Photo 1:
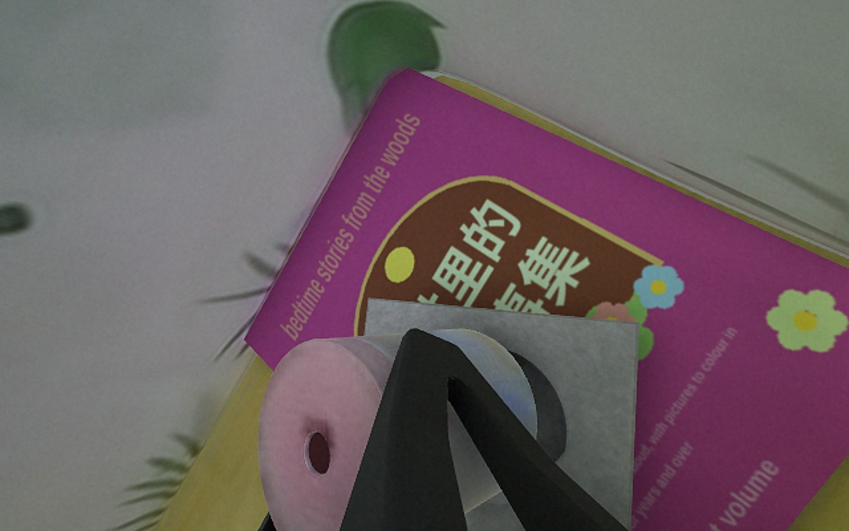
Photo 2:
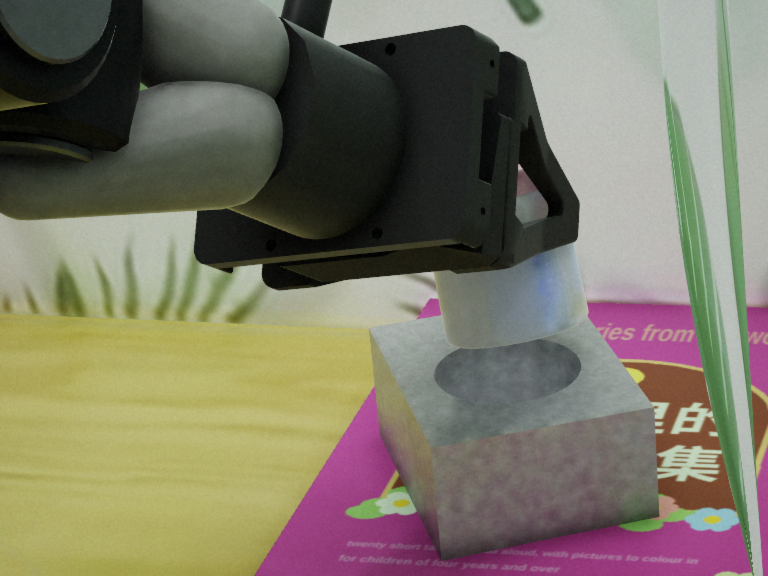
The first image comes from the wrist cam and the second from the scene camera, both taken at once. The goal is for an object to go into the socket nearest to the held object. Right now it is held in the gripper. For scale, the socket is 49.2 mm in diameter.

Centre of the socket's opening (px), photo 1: (487, 422)
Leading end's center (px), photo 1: (464, 407)
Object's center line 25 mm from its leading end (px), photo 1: (412, 424)
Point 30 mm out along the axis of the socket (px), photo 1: (458, 444)
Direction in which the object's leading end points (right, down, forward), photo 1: [0.63, 0.09, 0.77]
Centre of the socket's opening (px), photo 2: (507, 369)
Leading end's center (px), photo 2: (517, 329)
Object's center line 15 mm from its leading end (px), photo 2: (509, 286)
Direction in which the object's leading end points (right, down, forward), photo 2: [0.20, 0.96, 0.17]
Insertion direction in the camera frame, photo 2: [0.09, 0.91, 0.41]
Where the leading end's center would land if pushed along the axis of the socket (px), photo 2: (520, 360)
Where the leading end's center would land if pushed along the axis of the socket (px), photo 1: (475, 402)

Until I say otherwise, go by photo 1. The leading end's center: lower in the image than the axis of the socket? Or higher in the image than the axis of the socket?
Higher

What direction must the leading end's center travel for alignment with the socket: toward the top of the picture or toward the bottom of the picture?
Down

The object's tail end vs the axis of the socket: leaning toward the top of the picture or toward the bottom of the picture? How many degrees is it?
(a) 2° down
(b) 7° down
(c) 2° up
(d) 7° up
a

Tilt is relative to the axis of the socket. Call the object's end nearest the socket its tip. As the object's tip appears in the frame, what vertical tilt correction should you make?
Tip tilted down

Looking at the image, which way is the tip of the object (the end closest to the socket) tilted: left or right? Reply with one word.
right

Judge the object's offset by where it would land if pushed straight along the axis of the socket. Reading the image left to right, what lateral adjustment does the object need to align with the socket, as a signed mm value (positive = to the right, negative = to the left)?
+4.0 mm

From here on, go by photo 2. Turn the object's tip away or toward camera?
away

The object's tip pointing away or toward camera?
toward
